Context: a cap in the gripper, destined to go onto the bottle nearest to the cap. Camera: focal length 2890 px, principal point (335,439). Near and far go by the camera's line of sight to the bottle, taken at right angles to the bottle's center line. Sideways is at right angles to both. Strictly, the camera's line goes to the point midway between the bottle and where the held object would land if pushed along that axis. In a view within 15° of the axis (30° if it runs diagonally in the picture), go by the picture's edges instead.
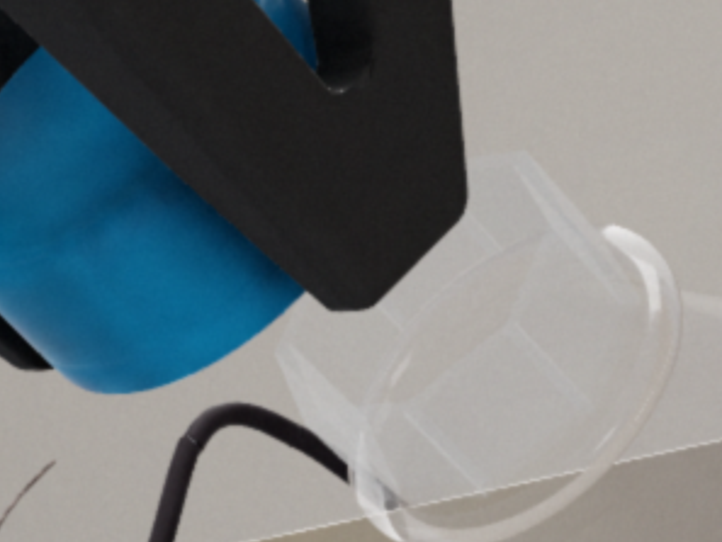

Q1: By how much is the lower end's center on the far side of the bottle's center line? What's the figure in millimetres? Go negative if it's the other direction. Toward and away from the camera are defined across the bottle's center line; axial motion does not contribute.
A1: +7

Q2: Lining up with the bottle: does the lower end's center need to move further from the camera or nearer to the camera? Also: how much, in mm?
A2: 7 mm nearer

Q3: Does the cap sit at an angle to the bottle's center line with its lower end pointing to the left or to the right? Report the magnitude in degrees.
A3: 1 degree left

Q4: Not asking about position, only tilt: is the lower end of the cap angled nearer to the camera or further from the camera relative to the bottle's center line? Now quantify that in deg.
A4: 1 degree nearer
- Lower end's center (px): (217,226)
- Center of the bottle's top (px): (415,286)
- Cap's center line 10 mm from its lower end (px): (135,141)
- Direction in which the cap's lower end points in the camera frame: [0.58, 0.59, 0.55]
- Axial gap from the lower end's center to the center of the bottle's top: 12 mm
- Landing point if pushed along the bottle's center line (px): (312,321)
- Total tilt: 2 degrees
